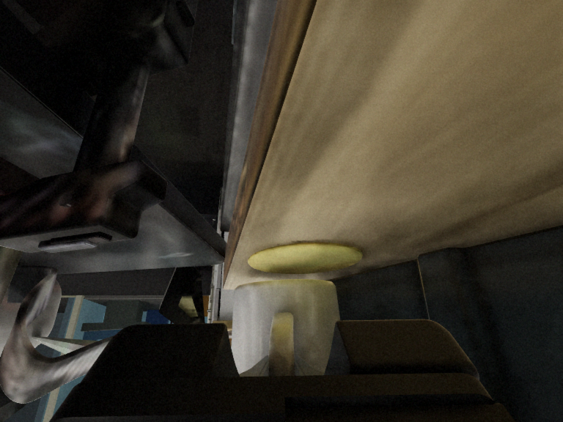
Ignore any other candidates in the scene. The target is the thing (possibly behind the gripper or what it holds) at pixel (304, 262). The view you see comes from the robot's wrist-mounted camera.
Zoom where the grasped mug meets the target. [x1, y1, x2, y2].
[180, 190, 400, 410]
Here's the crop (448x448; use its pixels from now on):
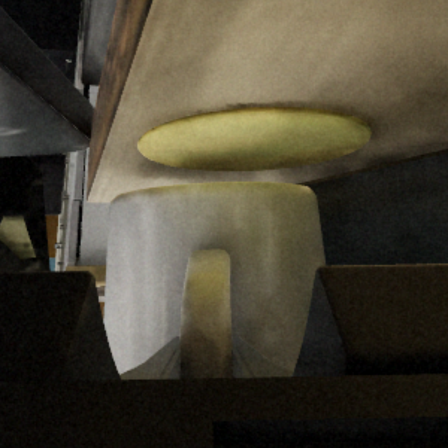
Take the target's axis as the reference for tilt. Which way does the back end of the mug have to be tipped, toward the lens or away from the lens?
Toward the lens
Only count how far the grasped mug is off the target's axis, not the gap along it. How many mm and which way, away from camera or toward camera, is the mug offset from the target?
30.9 mm away from the camera.
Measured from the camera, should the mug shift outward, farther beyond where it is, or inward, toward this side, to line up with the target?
Inward
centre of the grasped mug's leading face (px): [212, 193]
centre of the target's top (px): [252, 147]
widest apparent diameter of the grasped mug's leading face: 200 px
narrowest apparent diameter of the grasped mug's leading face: 21 px
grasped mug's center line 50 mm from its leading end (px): [219, 348]
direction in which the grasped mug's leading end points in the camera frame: [-0.04, -0.93, 0.36]
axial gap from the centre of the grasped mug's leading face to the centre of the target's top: 8.3 mm
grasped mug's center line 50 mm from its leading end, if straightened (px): [219, 349]
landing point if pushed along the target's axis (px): [211, 170]
